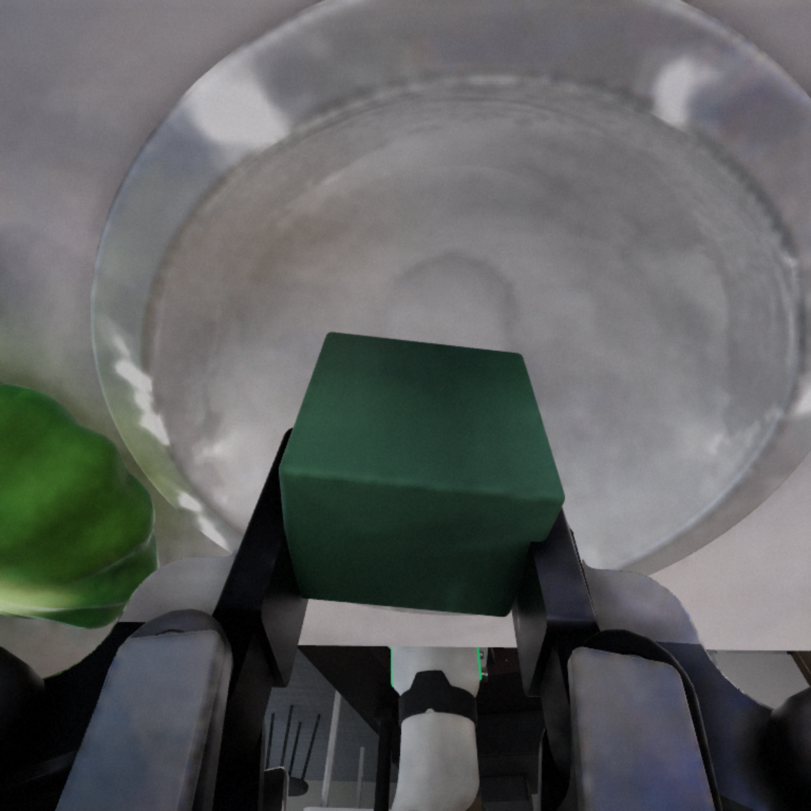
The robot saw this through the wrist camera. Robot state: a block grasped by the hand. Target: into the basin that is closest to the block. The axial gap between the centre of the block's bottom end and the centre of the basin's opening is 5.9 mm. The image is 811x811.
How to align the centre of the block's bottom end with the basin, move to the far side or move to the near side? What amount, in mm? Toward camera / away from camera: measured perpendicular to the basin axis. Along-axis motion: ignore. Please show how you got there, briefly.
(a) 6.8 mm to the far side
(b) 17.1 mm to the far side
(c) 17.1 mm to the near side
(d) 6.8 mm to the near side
Leading end at [415, 405], basin at [457, 444]
Gap along the axis ≈ 5.9 mm
Pushed straight in, it lands at [416, 388]
Its miss has a component of 57.3 px to the near side
Scale that way ≈ 3.36 px/mm
Offset = 57.3 / 3.36 = 17.1 mm
So: b
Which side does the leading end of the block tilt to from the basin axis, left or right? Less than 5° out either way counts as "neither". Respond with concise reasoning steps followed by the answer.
Leading end at [415, 405]
30 mm back along its center line: [411, 523]
If it were straight, that would be at [412, 524]
The difference has a component of 1.1 px left
At about 6.4 px/mm, that's 1.1 / 6.4 = 0.2 mm
Its back end leans asin(0.2 / 30) = 0° that way
So: neither
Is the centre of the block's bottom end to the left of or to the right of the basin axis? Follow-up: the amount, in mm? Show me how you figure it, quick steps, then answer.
Leading end at [415, 405], basin at [457, 444]
Gap along the axis ≈ 5.9 mm
Pushed straight in, it lands at [416, 388]
Its miss has a component of 39.4 px left
Scale that way ≈ 4.39 px/mm
Offset = 39.4 / 4.39 = 9.0 mm
So: left, 9.0 mm
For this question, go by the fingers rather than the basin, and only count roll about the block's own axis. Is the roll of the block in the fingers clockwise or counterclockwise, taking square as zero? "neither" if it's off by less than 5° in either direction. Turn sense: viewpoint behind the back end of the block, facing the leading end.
clockwise
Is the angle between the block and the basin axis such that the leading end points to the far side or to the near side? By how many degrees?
0°
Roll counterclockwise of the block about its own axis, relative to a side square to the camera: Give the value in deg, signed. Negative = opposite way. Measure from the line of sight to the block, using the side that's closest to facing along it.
-5
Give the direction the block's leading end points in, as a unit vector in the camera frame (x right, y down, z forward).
[0.04, -0.62, 0.79]
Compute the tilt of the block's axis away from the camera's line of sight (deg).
38°
